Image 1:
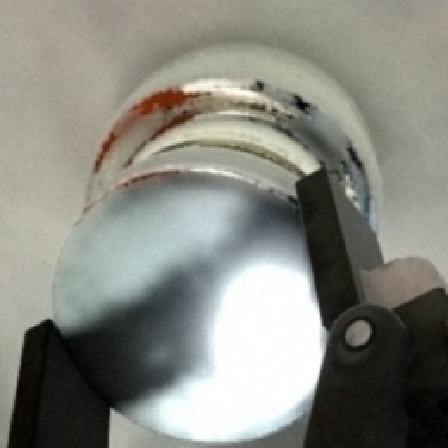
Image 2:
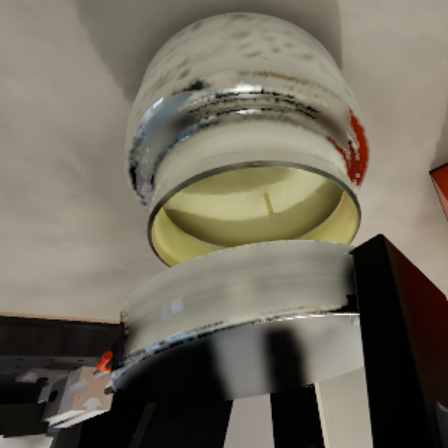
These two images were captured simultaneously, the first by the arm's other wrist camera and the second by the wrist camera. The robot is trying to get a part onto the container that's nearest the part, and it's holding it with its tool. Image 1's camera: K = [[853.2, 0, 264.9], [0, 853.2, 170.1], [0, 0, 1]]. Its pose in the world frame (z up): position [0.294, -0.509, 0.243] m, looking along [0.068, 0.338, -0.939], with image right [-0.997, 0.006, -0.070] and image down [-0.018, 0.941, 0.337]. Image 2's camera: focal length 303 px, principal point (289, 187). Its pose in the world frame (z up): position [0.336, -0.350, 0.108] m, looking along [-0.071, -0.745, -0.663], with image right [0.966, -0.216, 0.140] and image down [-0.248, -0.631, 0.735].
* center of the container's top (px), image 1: (218, 257)
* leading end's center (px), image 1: (212, 285)
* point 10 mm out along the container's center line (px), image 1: (213, 276)
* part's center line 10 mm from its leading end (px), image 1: (204, 308)
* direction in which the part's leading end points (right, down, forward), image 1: [0.10, -0.33, 0.94]
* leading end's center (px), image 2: (265, 310)
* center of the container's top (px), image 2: (259, 239)
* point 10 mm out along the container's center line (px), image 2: (262, 272)
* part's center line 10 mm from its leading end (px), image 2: (270, 354)
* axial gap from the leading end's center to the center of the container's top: 18.9 mm
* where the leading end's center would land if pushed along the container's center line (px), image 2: (259, 244)
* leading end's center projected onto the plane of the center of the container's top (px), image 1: (222, 248)
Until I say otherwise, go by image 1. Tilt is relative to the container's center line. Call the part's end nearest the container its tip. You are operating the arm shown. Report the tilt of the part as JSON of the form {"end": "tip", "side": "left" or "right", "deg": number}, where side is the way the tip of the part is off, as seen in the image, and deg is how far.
{"end": "tip", "side": "right", "deg": 2}
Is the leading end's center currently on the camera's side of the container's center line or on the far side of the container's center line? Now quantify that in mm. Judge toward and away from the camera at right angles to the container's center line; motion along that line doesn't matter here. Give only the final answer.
camera's side, 2.4 mm
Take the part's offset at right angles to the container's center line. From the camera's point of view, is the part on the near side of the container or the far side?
The near side.
